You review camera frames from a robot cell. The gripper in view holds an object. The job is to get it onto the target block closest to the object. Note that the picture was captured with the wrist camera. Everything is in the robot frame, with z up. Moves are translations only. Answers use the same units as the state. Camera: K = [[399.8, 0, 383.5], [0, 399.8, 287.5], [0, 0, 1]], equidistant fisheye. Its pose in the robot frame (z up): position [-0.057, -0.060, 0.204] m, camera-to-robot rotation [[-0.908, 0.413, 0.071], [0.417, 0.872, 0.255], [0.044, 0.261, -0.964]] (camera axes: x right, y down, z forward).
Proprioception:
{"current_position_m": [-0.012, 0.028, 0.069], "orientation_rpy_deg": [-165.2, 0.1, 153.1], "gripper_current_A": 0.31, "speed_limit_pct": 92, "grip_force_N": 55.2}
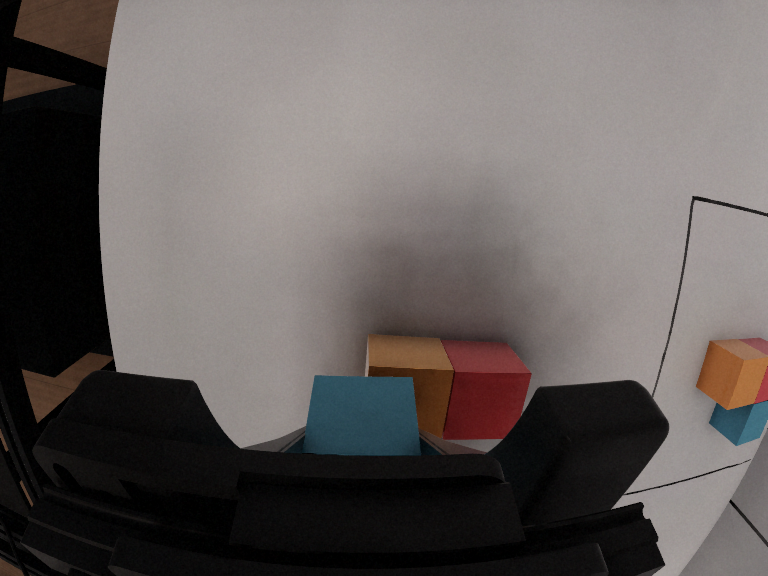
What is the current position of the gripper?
[-0.012, 0.028, 0.069]

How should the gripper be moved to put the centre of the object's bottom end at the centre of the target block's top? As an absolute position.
[-0.028, 0.044, 0.054]

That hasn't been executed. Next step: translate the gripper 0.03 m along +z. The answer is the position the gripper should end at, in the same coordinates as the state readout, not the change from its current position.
[-0.012, 0.028, 0.099]

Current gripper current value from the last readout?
0.31 A
